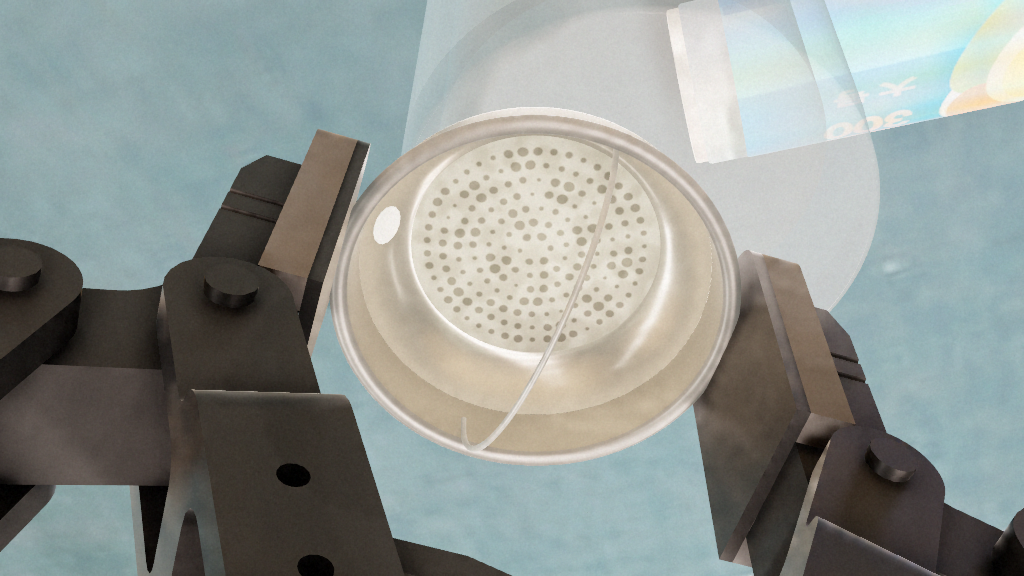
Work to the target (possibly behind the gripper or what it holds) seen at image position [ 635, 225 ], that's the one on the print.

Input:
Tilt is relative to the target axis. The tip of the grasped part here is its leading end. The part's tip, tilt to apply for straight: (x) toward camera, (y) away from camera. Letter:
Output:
x
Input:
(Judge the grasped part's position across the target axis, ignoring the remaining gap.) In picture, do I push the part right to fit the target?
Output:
Yes
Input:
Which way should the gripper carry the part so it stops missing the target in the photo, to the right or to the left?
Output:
It should carry it to the right.
